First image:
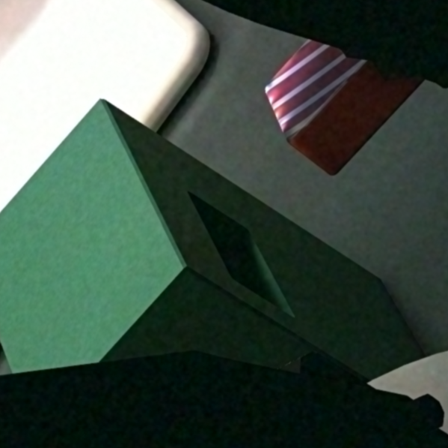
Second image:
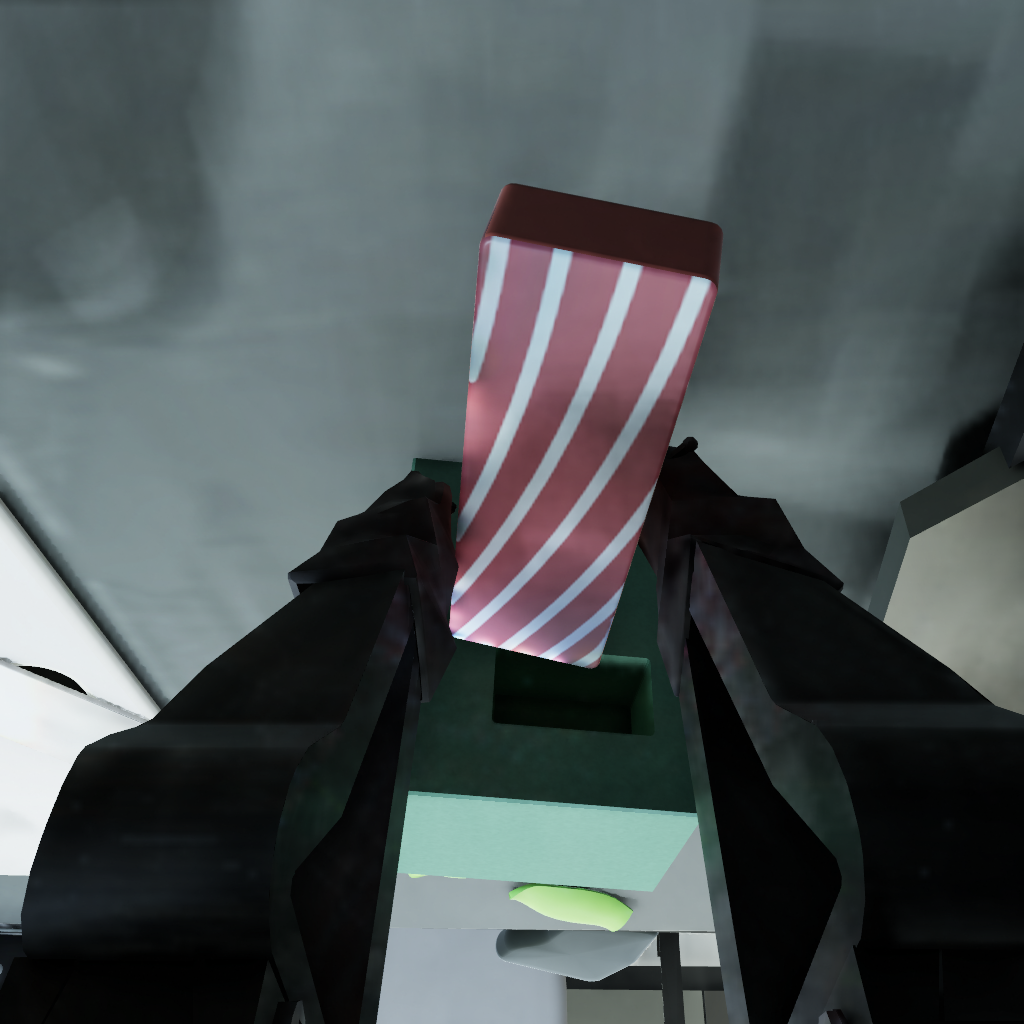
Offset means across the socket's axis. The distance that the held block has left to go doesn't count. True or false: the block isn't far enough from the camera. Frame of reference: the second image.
True
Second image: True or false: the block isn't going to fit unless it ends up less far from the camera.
False
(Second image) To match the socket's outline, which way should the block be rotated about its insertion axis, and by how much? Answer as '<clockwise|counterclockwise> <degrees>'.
counterclockwise 9
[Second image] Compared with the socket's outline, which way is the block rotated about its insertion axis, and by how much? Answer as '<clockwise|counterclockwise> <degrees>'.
clockwise 9
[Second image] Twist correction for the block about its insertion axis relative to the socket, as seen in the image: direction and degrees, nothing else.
counterclockwise 9°
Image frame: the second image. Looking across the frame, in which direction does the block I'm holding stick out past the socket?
To the left.
